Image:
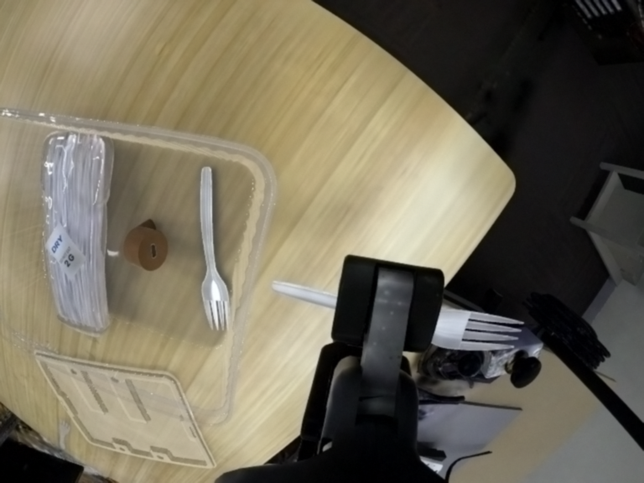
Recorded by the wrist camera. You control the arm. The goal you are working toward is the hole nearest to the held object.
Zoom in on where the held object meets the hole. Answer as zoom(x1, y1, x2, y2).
zoom(80, 110, 350, 380)
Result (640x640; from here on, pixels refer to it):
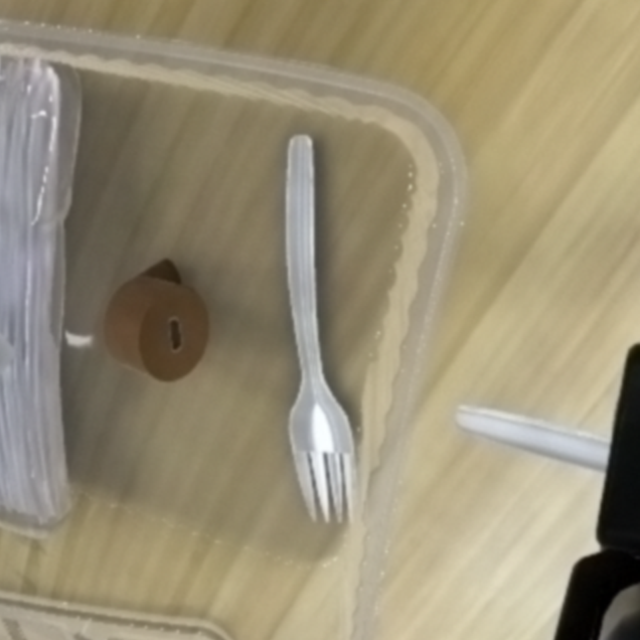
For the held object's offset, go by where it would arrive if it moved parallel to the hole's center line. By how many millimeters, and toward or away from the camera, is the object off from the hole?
2 mm away from the camera.
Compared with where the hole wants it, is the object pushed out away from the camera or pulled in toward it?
Pushed out
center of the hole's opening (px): (175, 334)
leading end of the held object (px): (455, 416)
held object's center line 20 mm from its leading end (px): (523, 432)
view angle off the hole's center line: 42 degrees
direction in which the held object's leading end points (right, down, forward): [-0.94, -0.16, 0.29]
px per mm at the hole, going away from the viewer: 2.0
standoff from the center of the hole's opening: 113 mm
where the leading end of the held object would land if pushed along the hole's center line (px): (180, 334)
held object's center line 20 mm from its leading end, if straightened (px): (522, 434)
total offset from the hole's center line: 2 mm
